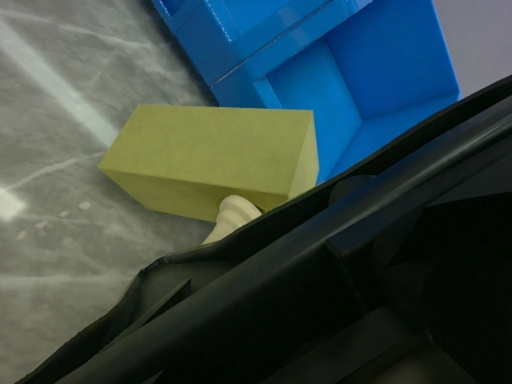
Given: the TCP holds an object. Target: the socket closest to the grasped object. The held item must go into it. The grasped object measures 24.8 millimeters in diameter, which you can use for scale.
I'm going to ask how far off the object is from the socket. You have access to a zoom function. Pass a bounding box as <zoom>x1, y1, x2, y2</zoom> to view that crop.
<zoom>180, 120, 330, 270</zoom>
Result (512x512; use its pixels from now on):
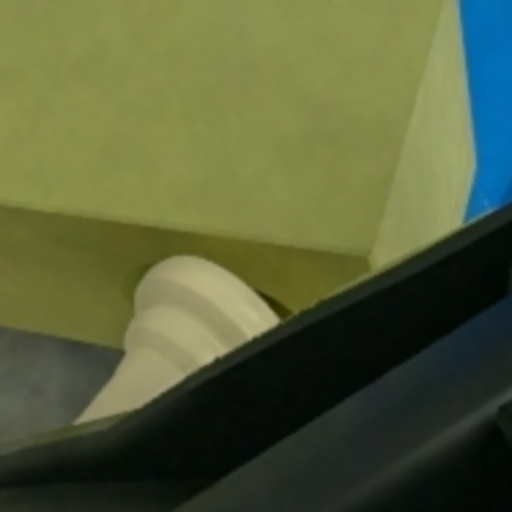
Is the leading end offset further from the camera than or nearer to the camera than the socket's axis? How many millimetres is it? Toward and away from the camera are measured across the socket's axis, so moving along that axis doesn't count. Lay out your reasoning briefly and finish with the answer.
Leading end at (230, 334), socket at (214, 315)
Gap along the axis ≈ 6.4 mm
Pushed straight in, it lands at (246, 289)
Its miss has a component of 35.1 px nearer to the camera
Scale that way ≈ 2.93 px/mm
Offset = 35.1 / 2.93 = 12.0 mm
So: Nearer, 12.0 mm
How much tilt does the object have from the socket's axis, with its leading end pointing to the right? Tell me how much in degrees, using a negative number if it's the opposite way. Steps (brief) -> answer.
Leading end at (230, 334)
10 mm back along its center line: (174, 386)
If it were straight, that would be at (204, 410)
The difference has a component of 36.2 px to the left
At about 8.56 px/mm, that's 36.2 / 8.56 = 4.2 mm
Its rear end leans asin(4.2 / 10) = 25° that way, so its leading end points to the right
So: 25
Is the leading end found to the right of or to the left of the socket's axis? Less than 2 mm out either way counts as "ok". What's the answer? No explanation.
Right
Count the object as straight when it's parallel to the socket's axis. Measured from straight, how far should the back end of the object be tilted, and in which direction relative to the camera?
9°, away from the camera
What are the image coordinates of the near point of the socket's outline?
(227, 276)
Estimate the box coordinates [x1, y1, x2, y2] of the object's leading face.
[157, 251, 310, 412]
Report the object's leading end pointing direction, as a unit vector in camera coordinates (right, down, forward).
[0.64, -0.56, 0.52]
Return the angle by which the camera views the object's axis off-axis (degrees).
63°
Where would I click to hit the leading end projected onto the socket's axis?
(199, 357)
